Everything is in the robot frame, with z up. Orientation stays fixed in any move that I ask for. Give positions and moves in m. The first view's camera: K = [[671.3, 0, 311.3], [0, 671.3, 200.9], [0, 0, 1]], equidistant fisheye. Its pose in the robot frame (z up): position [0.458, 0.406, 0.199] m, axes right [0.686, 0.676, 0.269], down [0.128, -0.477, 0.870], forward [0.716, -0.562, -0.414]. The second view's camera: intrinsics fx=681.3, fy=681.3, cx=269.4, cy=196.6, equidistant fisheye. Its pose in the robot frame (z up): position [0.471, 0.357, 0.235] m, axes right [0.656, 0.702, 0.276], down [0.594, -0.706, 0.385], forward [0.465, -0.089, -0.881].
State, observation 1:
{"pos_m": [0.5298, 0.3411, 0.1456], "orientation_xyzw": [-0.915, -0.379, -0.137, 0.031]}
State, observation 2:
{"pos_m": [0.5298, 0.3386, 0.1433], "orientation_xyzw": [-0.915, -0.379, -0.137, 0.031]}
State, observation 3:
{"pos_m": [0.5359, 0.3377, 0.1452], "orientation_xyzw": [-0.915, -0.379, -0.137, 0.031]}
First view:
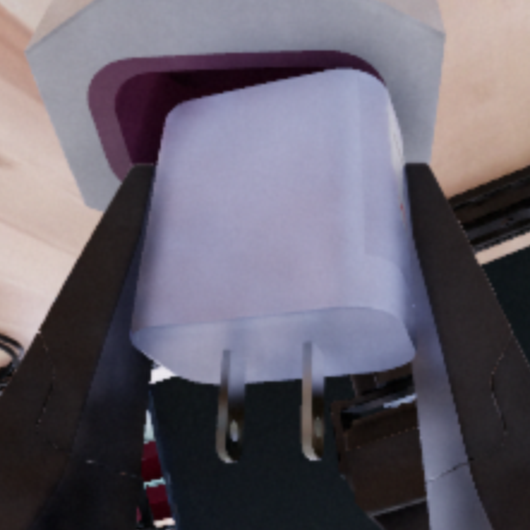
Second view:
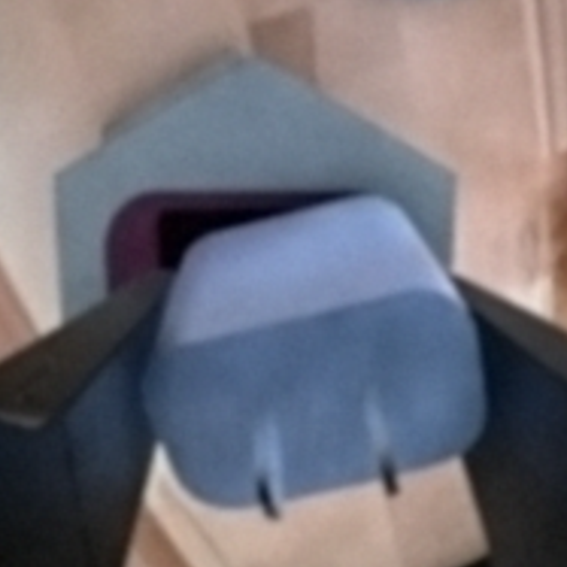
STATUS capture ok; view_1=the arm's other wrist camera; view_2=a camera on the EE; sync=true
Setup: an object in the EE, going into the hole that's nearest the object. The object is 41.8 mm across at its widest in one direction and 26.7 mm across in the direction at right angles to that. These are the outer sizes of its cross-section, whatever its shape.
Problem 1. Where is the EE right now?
[0.5359, 0.3377, 0.1452]
